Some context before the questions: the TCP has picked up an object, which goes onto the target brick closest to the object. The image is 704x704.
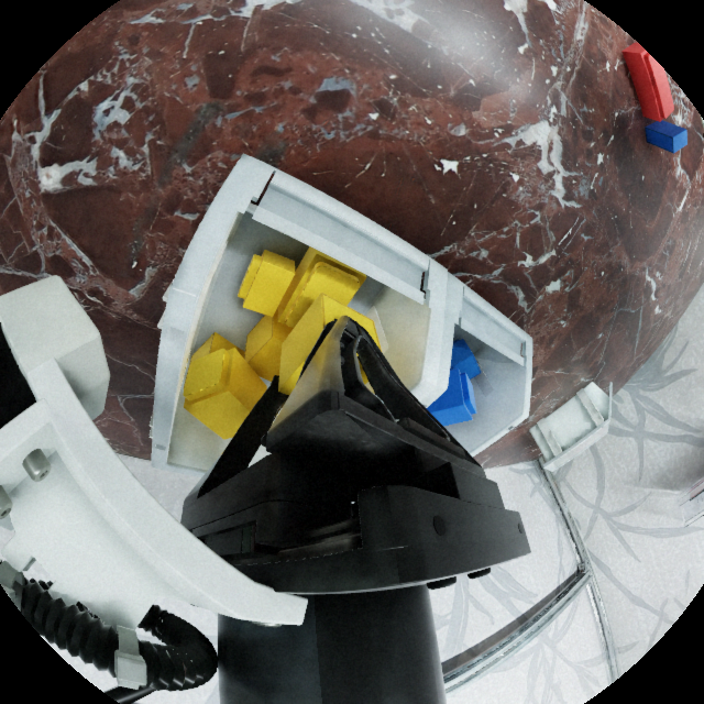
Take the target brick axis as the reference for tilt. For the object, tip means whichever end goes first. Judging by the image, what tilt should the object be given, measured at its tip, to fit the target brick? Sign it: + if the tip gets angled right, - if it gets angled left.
-4°
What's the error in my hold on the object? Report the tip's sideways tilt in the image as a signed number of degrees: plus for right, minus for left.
4°
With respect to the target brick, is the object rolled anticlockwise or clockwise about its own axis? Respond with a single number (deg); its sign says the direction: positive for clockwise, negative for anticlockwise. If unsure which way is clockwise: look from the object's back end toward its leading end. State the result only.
5
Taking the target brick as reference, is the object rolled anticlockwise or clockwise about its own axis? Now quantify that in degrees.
Clockwise, 5°
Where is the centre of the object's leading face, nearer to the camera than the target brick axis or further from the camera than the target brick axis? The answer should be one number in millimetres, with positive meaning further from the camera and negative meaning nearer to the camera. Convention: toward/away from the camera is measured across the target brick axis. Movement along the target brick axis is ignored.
5.7
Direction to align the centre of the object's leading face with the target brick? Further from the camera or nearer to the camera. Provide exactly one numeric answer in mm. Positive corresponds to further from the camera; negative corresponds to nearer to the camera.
-5.7
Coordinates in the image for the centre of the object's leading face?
(326, 332)
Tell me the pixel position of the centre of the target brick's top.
(321, 304)
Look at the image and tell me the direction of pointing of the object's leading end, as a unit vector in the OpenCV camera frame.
[-0.11, -0.70, 0.71]
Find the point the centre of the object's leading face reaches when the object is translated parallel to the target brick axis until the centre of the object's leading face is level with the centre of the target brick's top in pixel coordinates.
(323, 312)
